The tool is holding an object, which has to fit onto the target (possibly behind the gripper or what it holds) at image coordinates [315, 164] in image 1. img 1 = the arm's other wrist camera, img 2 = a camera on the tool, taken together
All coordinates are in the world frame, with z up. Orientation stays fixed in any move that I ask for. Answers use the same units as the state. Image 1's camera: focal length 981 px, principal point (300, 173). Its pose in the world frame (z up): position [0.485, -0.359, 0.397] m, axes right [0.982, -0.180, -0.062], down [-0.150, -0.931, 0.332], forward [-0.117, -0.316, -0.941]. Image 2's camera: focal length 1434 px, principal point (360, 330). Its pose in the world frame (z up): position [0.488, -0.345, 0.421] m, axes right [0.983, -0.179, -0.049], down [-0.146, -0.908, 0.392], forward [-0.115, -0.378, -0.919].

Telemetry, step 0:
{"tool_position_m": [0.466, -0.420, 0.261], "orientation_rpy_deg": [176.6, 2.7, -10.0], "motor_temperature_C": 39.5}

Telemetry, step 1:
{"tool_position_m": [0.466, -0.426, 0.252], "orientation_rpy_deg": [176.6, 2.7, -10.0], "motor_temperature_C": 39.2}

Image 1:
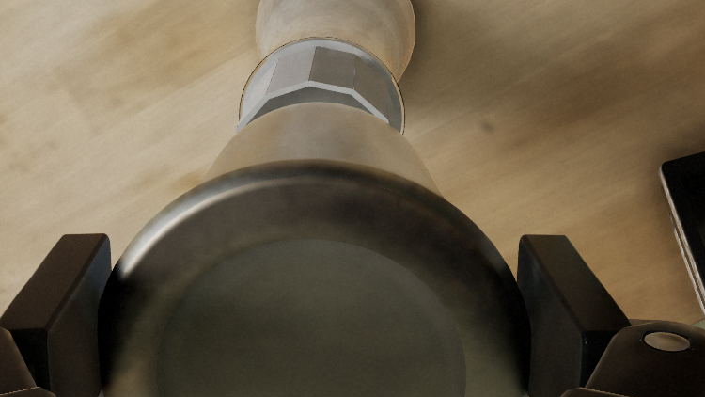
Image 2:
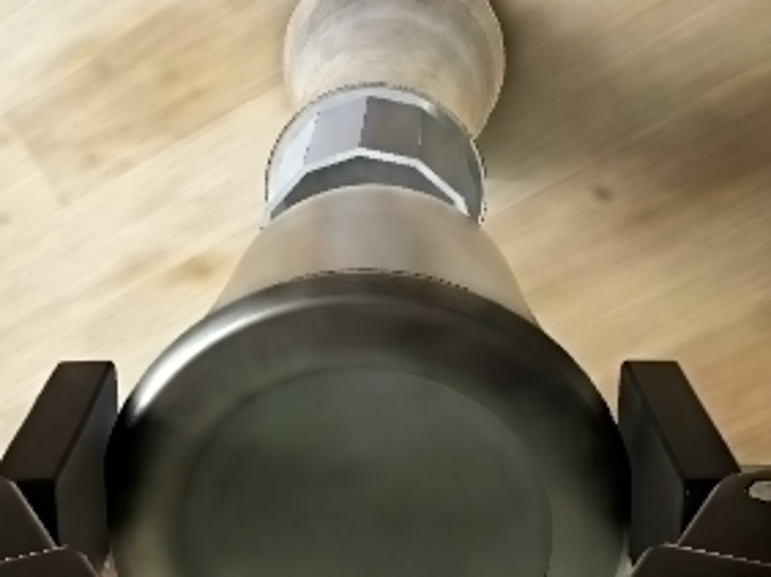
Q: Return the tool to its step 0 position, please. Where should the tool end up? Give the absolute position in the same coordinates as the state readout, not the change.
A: [0.466, -0.420, 0.261]
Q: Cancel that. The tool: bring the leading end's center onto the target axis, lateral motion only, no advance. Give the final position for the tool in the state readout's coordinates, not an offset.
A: [0.463, -0.429, 0.252]
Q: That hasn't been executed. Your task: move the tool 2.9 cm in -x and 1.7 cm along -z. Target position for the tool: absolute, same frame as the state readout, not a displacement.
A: [0.437, -0.426, 0.235]
